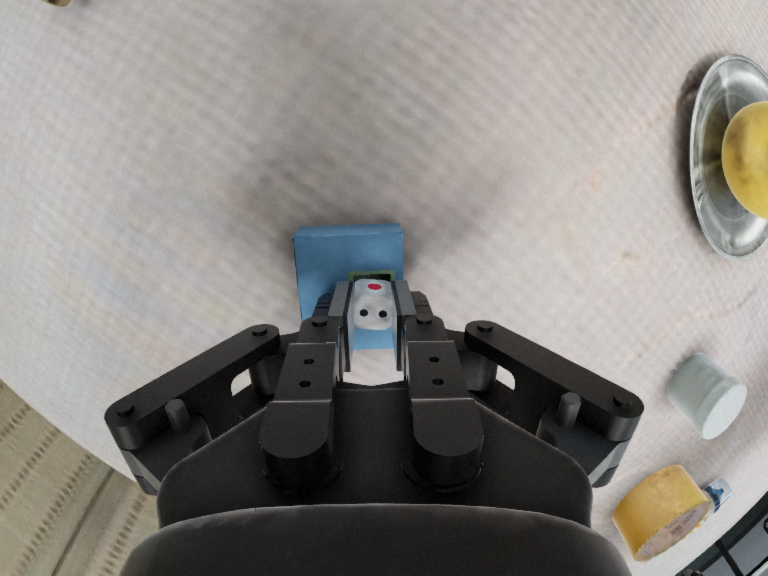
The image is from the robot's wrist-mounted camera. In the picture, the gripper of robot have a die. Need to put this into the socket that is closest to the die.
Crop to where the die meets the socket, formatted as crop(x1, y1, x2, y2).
crop(330, 240, 430, 340)
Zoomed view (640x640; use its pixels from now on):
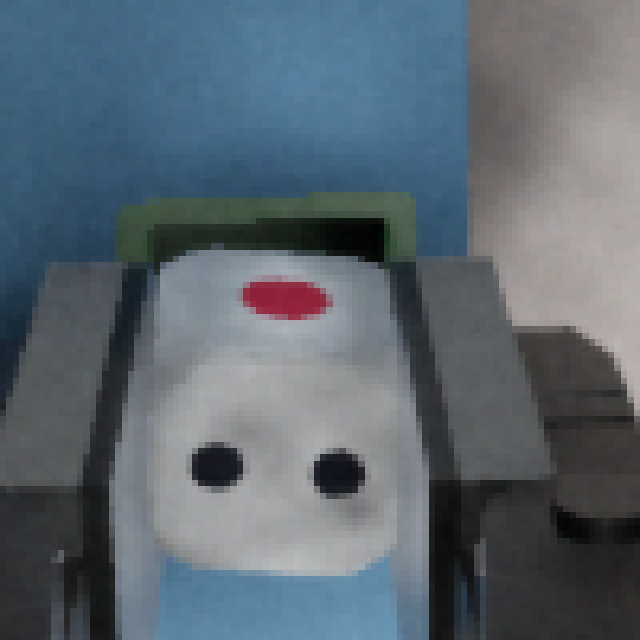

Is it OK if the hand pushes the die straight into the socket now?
Not yet. Tilt the die's tail end 6 deg closer to the camera, pivoting on its leading end. Twist it 6 deg counterclockwise, as seen from its tail end. Then push it straight in.

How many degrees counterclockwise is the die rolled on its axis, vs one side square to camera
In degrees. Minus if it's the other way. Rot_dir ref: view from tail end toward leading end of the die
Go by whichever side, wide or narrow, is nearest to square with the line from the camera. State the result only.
-6

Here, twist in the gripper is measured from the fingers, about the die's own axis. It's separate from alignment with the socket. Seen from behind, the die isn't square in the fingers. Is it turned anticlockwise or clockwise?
clockwise

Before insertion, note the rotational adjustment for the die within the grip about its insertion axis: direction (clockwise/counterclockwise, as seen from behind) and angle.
Counterclockwise, 6°

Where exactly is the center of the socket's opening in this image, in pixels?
(271, 336)

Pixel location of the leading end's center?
(273, 354)

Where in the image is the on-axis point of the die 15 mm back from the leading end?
(277, 468)

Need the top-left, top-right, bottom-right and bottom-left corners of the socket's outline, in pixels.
(140, 225), (392, 215), (396, 444), (154, 453)

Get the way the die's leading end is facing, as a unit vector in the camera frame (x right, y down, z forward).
[-0.04, -0.45, 0.89]

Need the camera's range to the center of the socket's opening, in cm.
16.6 cm

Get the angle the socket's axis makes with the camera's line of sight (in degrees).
22 deg

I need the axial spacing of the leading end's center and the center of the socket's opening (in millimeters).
3.2 mm

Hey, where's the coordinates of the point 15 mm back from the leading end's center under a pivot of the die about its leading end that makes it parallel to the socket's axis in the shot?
(277, 447)

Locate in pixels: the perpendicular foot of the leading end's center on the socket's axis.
(271, 354)

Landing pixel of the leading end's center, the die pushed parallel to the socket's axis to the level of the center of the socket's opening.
(272, 337)
